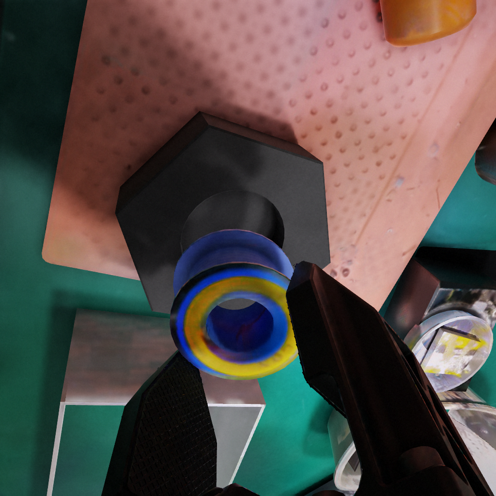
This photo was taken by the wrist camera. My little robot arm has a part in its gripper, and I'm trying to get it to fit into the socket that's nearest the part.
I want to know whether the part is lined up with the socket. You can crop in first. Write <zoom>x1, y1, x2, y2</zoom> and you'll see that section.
<zoom>100, 170, 330, 400</zoom>
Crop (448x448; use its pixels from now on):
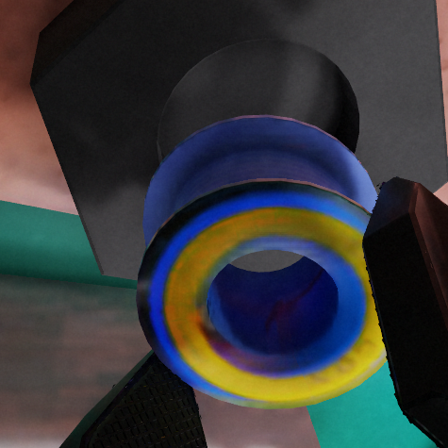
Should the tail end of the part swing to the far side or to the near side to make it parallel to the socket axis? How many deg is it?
5 degrees to the far side
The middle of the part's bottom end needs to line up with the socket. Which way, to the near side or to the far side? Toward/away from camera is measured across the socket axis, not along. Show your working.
Leading end at (261, 224), socket at (260, 138)
Gap along the axis ≈ 28.0 mm
Pushed straight in, it lands at (237, 152)
Its miss has a component of 5.2 px to the far side
Scale that way ≈ 4.13 px/mm
Offset = 5.2 / 4.13 = 1.3 mm
Answer: Near side
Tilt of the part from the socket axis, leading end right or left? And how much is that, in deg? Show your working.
Leading end at (261, 224)
20 mm back along its center line: (256, 293)
If it were straight, that would be at (285, 293)
The difference has a component of 27.2 px left
At about 6.36 px/mm, that's 27.2 / 6.36 = 4.3 mm
Its tail end leans asin(4.3 / 20) = 12° that way, so its leading end points right
Answer: 12 degrees right
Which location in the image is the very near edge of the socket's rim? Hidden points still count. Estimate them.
(227, 45)
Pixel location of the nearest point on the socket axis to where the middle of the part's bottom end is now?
(289, 207)
